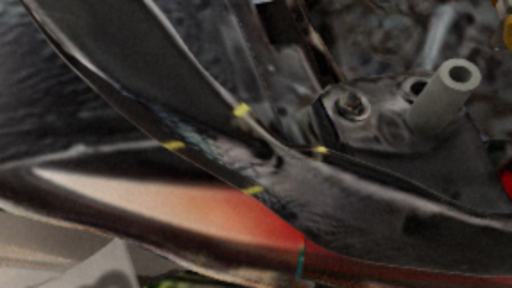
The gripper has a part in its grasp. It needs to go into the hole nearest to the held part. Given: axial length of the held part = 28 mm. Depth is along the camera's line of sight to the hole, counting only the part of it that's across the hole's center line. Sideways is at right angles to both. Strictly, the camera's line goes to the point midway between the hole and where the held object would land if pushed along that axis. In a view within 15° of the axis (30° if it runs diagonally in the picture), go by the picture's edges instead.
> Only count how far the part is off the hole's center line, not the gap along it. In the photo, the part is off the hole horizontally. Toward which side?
The right side

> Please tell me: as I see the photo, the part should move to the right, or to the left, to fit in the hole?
To the left
